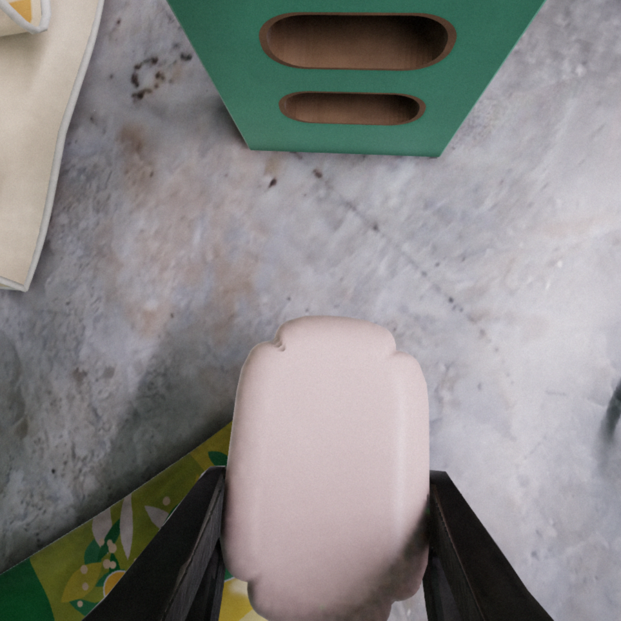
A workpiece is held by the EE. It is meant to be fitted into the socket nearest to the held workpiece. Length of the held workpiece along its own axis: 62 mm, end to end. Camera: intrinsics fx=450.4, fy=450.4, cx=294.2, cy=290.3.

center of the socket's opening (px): (355, 44)
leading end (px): (335, 318)
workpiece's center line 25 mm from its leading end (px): (328, 429)
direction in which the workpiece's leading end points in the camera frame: [0.09, -0.94, 0.33]
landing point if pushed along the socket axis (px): (353, 45)
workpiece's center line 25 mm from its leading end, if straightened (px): (328, 425)
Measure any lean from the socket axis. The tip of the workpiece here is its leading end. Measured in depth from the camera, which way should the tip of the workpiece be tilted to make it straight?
Toward the camera
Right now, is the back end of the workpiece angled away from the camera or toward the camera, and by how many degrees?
Toward the camera, 18 degrees
